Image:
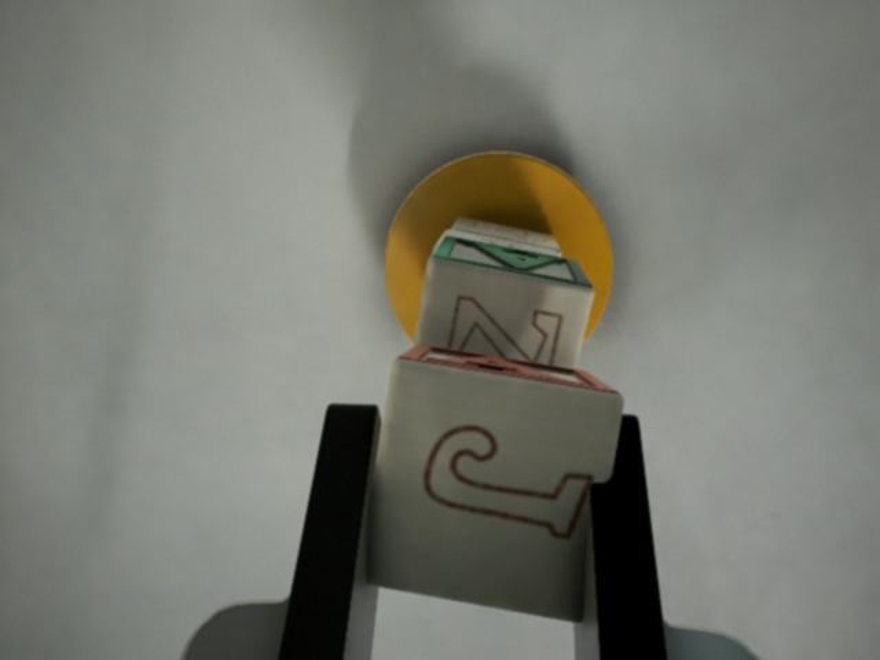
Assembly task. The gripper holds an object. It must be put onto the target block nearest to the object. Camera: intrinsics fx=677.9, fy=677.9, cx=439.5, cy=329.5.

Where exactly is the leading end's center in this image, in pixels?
(487, 443)

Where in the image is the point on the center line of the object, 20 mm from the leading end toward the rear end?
(488, 472)

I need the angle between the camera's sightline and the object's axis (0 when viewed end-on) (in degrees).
11.6

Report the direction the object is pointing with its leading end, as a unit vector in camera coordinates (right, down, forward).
[0.06, -0.04, 1.00]

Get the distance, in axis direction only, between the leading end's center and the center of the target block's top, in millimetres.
10.5

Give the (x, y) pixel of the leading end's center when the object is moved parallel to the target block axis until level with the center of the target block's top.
(489, 419)

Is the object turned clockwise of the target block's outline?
No.

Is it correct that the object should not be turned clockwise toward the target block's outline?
No

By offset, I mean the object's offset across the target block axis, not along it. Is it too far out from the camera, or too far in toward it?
Too far out from the camera, 13.1 mm.

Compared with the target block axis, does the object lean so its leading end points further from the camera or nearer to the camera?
Further

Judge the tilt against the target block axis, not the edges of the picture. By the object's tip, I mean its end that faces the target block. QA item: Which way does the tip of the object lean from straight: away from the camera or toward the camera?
The tip leans 13.1° away from the camera.
